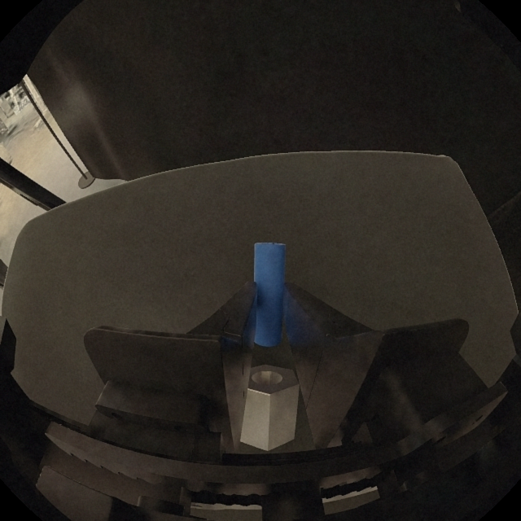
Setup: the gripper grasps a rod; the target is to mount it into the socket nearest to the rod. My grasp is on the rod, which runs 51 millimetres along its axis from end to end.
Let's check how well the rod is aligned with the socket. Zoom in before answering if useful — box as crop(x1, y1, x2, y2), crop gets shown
crop(180, 200, 390, 410)
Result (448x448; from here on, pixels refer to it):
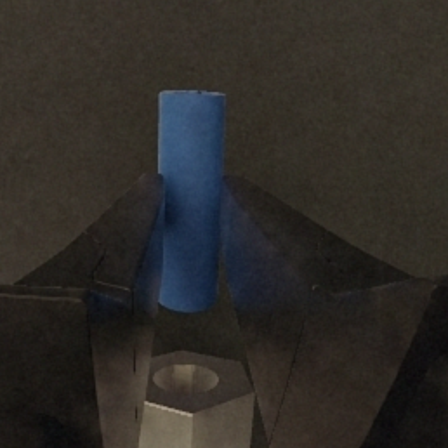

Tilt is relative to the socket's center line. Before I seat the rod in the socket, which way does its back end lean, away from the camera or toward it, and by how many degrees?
Toward the camera, by 9 degrees.

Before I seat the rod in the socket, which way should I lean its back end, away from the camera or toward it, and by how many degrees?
Away from the camera, by 9 degrees.

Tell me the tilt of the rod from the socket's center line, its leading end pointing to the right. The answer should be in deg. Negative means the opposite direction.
0
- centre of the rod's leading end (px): (187, 301)
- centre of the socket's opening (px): (186, 378)
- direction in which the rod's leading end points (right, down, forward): [-0.02, 0.99, 0.15]
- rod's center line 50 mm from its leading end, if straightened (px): (191, 94)
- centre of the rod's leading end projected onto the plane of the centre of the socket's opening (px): (185, 377)
